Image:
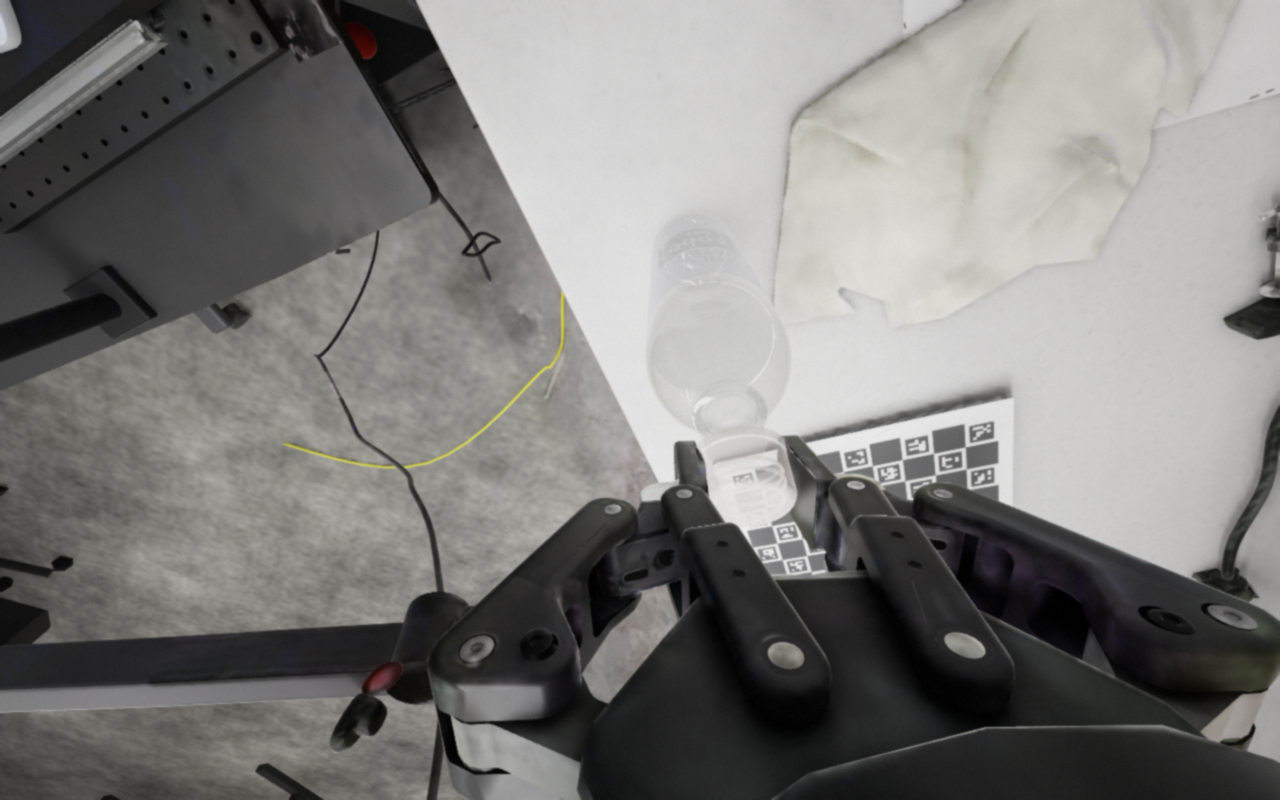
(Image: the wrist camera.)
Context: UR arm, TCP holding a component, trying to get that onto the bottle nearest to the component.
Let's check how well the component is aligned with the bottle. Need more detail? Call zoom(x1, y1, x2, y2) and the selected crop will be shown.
zoom(610, 290, 870, 550)
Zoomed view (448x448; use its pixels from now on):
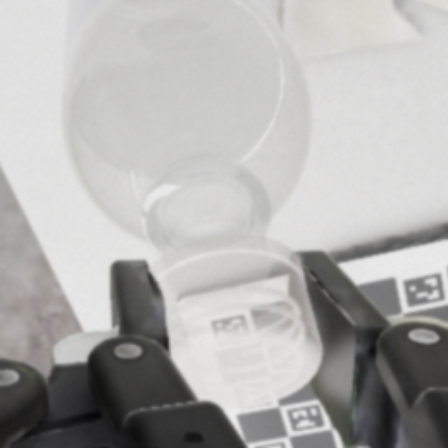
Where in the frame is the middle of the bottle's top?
(206, 221)
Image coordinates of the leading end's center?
(221, 283)
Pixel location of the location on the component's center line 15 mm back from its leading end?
(234, 351)
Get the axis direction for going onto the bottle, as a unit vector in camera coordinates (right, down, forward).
[0.04, -0.50, 0.86]
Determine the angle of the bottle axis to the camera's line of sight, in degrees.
33 degrees
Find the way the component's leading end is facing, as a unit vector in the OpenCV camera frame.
[-0.03, -0.75, 0.66]
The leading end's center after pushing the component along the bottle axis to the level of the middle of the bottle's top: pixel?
(198, 183)
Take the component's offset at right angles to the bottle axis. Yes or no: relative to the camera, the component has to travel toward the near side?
No
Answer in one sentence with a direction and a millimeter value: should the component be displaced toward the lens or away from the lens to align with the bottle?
It should be displaced 10.8 mm away from the lens.
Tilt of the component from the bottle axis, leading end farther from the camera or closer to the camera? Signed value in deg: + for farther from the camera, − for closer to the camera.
-19
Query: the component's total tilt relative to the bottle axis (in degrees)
19 degrees
